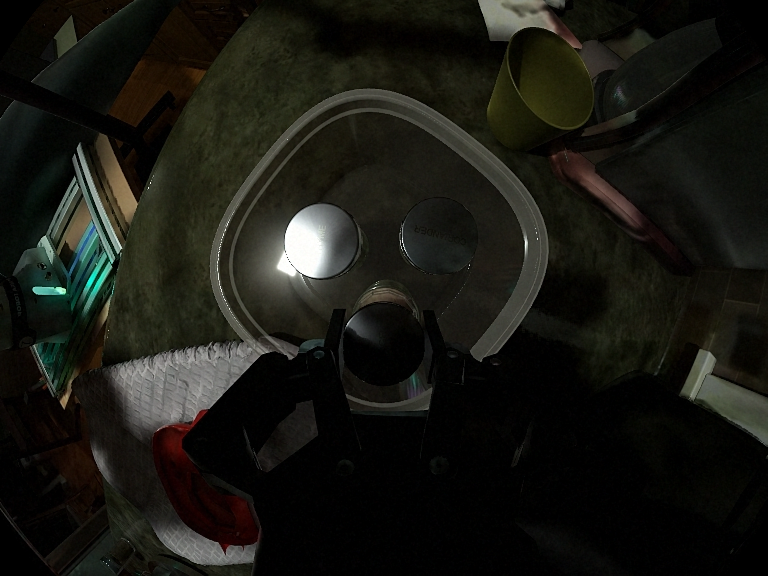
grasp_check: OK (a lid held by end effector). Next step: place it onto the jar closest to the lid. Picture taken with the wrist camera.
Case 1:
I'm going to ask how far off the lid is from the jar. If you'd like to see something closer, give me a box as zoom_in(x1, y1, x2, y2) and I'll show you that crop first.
zoom_in(280, 260, 450, 430)
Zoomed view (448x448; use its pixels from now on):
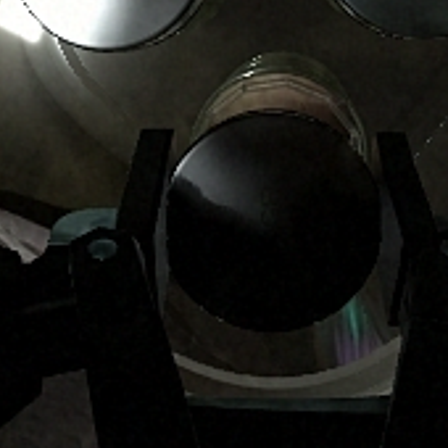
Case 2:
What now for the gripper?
Swing the lid's tail end 7 degrees down in the image, pivoting on its leading end. Move the lid 0.9 mm right and 9.0 mm up in the image. Then slide it straight on.
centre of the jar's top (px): [276, 168]
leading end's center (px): [272, 215]
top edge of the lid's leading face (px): [272, 108]
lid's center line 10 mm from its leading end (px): [271, 222]
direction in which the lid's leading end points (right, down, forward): [0.01, 0.04, 1.00]
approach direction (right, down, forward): [0.03, -0.08, 1.00]
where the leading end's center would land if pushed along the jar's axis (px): [272, 209]
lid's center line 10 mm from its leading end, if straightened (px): [270, 227]
